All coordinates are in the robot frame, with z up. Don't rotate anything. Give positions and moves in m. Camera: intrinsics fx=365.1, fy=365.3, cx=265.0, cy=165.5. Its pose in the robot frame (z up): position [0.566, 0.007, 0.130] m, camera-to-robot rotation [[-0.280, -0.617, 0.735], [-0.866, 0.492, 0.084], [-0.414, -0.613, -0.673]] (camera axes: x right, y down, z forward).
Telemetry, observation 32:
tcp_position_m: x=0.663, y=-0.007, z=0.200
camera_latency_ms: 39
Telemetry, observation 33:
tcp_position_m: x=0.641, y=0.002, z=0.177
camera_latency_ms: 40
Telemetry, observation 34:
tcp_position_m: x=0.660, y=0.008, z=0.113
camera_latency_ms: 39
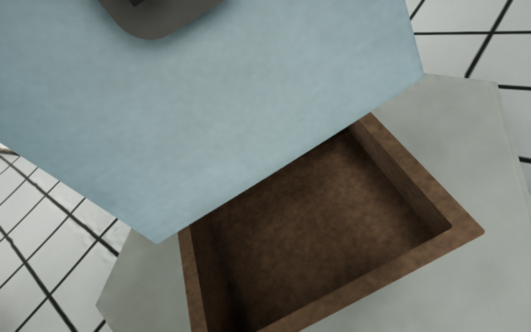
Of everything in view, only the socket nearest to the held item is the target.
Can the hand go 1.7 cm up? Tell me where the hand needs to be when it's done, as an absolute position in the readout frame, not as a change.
x=0.660, y=0.008, z=0.130
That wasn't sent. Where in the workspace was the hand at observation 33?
x=0.641, y=0.002, z=0.177
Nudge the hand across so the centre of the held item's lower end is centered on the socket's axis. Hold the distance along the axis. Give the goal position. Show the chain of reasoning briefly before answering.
Now at x=0.660, y=0.008, z=0.113
Move by x=-0.011, y=0.007, z=0.000
x: 0.660 - 0.011 = 0.649
y: 0.008 + 0.007 = 0.015
z: 0.113 + 0.000 = 0.113
So: x=0.649, y=0.015, z=0.113
